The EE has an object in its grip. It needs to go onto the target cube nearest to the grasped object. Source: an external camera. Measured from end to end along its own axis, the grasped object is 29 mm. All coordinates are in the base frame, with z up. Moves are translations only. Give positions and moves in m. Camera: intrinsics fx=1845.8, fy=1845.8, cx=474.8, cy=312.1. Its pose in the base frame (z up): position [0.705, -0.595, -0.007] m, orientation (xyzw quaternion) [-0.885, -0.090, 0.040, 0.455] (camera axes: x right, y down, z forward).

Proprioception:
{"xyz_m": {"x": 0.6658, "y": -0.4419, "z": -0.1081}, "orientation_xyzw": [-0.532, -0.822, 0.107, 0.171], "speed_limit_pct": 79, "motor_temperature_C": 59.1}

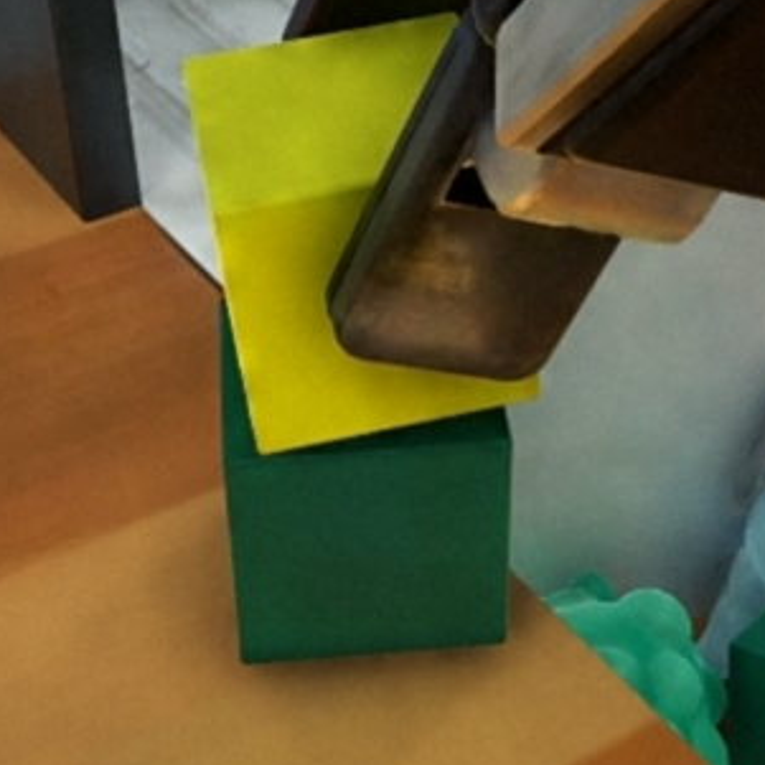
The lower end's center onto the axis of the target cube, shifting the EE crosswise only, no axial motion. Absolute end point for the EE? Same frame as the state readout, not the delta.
{"x": 0.6643, "y": -0.4435, "z": -0.1081}
